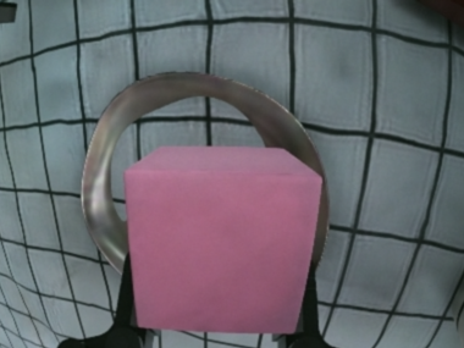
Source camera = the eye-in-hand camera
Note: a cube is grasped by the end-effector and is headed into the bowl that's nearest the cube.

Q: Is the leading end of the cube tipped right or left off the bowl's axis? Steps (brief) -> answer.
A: Leading end at [221, 205]
50 mm back along its center line: [220, 262]
If it were straight, that would be at [178, 269]
The difference has a component of 39.9 px right
At about 3.53 px/mm, that's 39.9 / 3.53 = 11.3 mm
Its tail end leans asin(11.3 / 50) = 13° that way, so its leading end points left
So: Left
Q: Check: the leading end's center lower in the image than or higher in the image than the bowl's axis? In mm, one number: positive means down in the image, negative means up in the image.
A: -13.1
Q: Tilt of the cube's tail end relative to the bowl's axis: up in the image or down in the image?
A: Up
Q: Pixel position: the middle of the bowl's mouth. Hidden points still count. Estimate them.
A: [188, 212]
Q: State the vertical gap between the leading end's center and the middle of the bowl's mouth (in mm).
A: 16.4
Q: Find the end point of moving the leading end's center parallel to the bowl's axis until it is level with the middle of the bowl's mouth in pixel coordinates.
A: [229, 193]
